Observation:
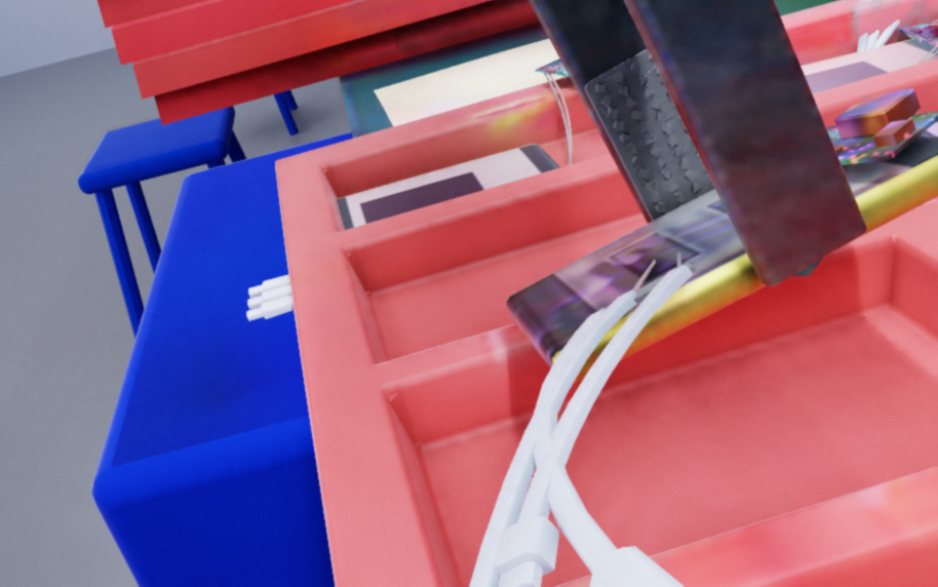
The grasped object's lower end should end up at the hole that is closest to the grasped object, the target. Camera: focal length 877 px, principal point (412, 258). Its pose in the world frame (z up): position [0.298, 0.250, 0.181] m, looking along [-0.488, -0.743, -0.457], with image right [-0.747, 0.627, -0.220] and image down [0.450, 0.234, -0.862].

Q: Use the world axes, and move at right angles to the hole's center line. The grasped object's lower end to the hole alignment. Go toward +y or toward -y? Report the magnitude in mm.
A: 8.9 mm +y

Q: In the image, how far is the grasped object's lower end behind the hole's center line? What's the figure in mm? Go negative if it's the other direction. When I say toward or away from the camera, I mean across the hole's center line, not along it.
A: 22.3
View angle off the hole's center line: 51.6°
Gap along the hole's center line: 26.8 mm
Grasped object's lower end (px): (725, 259)

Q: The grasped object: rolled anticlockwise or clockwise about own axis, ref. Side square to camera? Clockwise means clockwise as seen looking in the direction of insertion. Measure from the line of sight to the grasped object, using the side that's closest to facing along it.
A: Anticlockwise

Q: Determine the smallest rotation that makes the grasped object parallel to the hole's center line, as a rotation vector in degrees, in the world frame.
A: [-18, -3, 0]

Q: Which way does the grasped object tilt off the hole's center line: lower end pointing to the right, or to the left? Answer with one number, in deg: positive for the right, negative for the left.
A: 16.6

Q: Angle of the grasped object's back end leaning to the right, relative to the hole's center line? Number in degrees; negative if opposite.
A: -16.6
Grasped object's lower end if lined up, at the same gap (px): (708, 305)
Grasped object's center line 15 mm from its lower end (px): (704, 209)
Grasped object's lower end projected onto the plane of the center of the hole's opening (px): (730, 341)

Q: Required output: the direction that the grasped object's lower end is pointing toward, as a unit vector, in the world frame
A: [-0.06, 0.31, -0.95]

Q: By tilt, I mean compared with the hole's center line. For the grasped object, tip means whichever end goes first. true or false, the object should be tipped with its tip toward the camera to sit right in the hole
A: false
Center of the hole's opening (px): (715, 391)
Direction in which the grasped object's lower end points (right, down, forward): [0.45, 0.86, 0.23]

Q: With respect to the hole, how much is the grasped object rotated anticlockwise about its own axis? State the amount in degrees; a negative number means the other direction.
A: 0.2
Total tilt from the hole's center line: 18.3°
